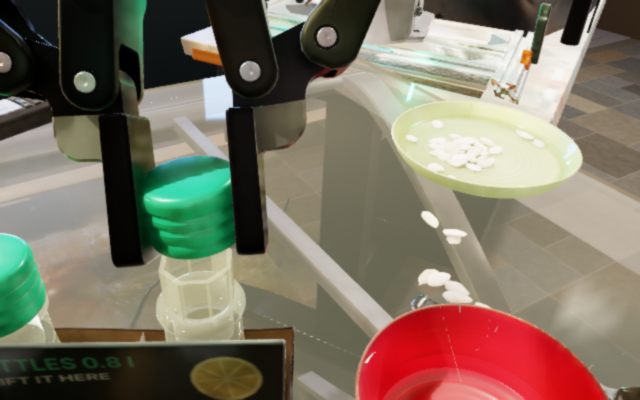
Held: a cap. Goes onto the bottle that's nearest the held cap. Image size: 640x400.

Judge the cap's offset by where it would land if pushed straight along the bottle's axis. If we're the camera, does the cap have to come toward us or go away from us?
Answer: toward us
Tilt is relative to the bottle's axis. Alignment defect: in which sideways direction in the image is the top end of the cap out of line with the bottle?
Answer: Left
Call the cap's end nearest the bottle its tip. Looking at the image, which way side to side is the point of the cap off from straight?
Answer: Right
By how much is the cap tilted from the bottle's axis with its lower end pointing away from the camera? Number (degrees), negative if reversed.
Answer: -4
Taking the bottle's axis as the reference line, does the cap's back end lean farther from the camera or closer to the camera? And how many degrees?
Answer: 4° farther
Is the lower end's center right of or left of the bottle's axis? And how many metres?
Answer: 0.002 m right
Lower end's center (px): (199, 232)
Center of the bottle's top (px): (196, 260)
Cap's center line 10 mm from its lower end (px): (192, 200)
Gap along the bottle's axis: 0.007 m
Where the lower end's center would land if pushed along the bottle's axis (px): (201, 251)
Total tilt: 6°
